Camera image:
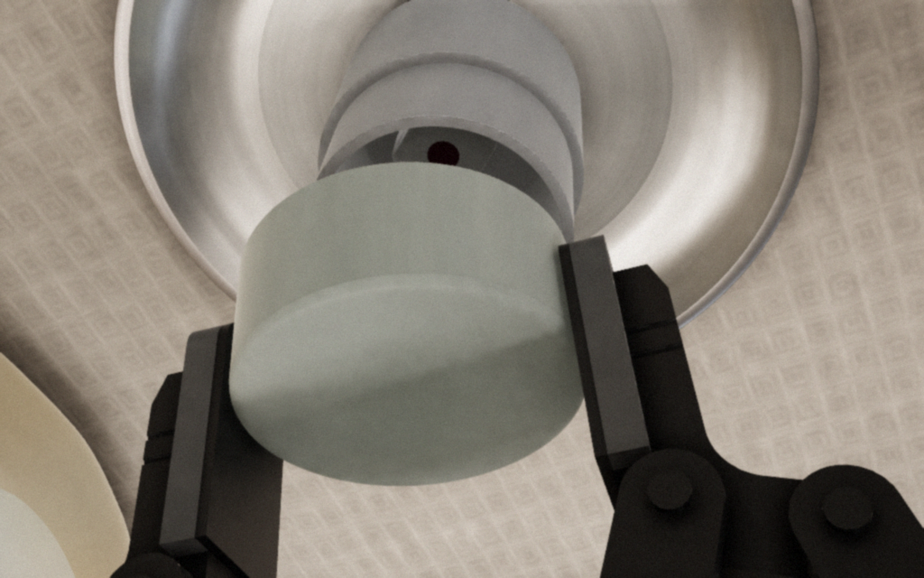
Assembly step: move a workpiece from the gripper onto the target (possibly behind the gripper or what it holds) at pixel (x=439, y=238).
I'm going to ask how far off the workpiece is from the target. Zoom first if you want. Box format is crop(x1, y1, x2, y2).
crop(180, 10, 690, 520)
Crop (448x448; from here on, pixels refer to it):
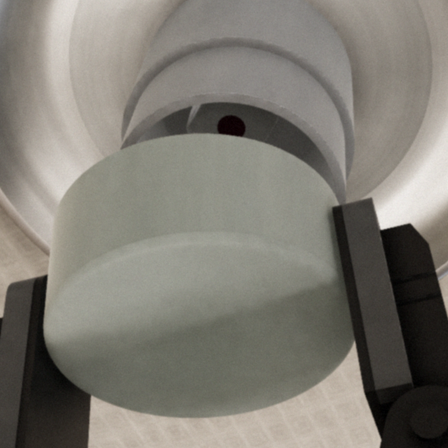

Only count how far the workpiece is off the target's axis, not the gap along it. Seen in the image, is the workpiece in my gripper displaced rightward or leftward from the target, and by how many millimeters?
Leftward, 3.9 mm

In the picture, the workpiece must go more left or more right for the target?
More right

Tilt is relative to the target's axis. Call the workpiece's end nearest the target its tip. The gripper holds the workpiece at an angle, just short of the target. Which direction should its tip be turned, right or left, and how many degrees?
Right, 10 degrees

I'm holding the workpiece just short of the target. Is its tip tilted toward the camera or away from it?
Toward the camera.

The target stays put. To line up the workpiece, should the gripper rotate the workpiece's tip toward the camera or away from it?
Rotate the tip 13° away from the camera.
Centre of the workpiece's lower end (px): (199, 238)
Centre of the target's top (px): (227, 200)
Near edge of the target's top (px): (248, 94)
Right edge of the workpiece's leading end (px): (338, 245)
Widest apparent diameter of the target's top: 236 px
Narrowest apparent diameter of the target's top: 197 px
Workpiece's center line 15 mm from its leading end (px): (202, 306)
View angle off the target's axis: 33°
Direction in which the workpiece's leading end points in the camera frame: [-0.07, -0.76, 0.64]
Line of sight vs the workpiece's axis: 49°
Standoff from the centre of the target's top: 13.7 mm
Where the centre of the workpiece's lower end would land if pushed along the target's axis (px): (207, 198)
